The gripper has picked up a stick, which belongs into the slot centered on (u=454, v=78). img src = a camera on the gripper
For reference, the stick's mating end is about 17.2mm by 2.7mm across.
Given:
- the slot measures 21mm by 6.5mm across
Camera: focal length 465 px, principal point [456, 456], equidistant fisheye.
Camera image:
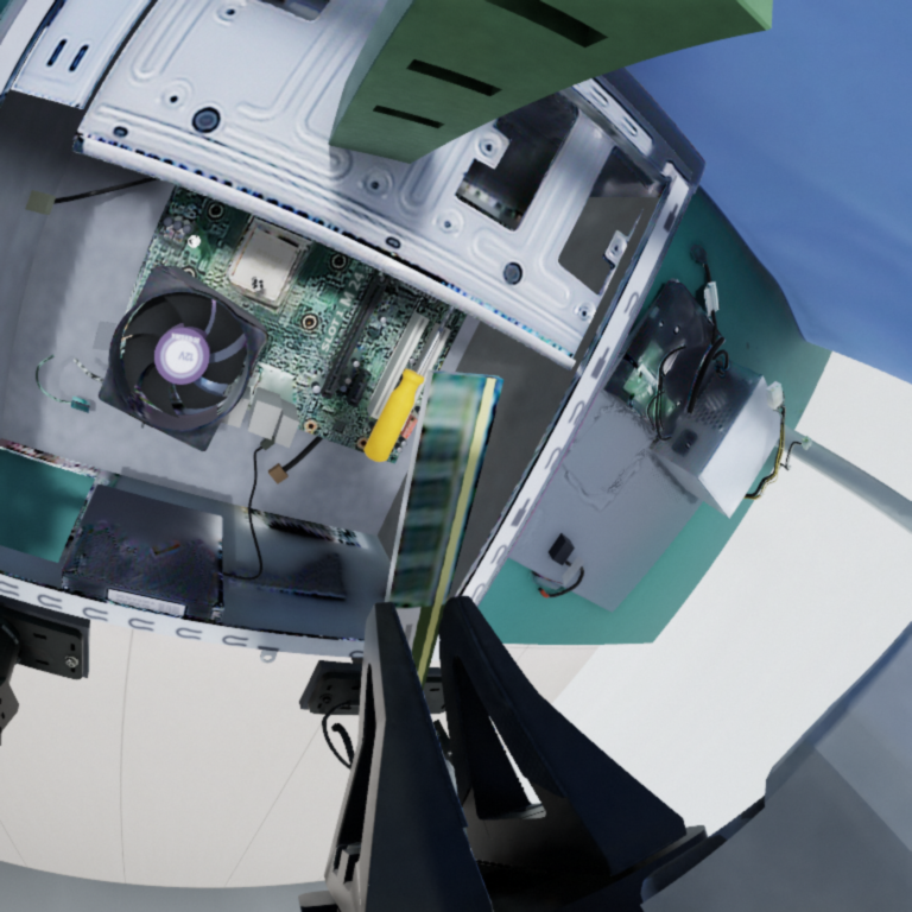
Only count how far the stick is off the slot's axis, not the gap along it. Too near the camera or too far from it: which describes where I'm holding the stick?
Too near the camera.
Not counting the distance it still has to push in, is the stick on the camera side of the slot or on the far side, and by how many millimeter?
On the camera side, 7.5 mm.
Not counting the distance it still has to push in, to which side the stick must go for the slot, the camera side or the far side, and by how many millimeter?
To the far side, 7.5 mm.
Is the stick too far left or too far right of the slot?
right
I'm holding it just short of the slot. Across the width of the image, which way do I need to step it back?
To the left.
